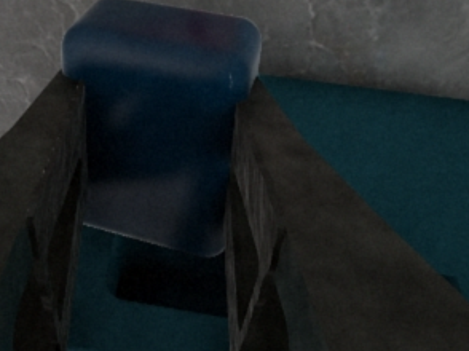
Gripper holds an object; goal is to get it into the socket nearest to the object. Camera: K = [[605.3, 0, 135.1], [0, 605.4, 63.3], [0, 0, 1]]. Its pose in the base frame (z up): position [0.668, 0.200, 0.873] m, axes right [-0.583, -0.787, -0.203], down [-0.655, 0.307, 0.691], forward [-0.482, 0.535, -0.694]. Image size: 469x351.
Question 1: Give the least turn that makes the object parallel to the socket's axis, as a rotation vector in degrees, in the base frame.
[-8, -11, -2]
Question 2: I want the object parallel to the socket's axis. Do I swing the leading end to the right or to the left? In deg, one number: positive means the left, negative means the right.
+1
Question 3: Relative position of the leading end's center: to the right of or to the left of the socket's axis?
Left
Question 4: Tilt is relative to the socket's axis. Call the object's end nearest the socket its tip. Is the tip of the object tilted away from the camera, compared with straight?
No
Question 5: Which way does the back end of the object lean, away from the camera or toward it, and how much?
Away from the camera, 14 degrees.
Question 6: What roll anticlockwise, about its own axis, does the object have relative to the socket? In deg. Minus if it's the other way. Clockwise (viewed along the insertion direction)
-9
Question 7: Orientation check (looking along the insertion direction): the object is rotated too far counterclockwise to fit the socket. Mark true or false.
False
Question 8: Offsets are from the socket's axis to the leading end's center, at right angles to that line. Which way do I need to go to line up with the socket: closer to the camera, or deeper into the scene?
Closer to the camera.
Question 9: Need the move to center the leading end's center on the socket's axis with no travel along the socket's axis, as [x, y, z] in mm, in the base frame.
[-4.8, -6.5, 1.5]
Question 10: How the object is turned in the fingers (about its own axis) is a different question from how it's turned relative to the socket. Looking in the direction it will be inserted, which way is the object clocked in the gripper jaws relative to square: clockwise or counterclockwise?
Clockwise
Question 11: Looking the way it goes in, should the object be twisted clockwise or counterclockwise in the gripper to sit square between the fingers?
It should be twisted counterclockwise in the gripper.
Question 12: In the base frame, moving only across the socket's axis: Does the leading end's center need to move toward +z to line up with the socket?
Yes
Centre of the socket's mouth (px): (184, 263)
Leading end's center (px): (155, 215)
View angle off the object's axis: 45°
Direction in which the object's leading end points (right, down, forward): [-0.01, 0.86, 0.51]
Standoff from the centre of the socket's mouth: 17.3 mm
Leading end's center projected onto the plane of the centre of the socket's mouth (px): (153, 252)
